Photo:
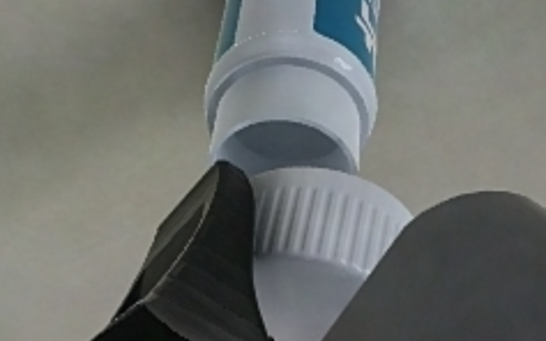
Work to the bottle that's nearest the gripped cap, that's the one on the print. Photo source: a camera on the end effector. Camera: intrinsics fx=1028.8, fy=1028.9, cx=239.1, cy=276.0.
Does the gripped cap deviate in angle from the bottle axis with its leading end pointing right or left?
right

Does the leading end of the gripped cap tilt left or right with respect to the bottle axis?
right

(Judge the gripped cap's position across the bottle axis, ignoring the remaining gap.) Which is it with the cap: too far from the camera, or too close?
Too close to the camera, 8.9 mm.

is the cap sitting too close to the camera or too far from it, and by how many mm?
too close to the camera, 8.9 mm

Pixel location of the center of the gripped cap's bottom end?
(320, 229)

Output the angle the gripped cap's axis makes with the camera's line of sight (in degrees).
55°

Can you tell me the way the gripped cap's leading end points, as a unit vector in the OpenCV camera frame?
[0.20, -0.82, 0.53]

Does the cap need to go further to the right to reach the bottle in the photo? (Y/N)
N

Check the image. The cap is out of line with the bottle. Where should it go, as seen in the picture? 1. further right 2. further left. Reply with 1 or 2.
2

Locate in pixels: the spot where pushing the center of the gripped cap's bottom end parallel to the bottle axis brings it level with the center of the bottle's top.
(327, 145)

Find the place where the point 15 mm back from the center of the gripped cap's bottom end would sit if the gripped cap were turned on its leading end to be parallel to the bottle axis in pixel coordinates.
(316, 290)

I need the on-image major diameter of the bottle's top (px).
152 px

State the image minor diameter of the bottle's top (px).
115 px

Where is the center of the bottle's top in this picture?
(281, 175)

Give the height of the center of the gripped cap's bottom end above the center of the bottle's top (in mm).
23.8 mm

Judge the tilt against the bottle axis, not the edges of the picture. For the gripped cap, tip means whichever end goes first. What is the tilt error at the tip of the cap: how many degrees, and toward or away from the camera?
11° toward the camera
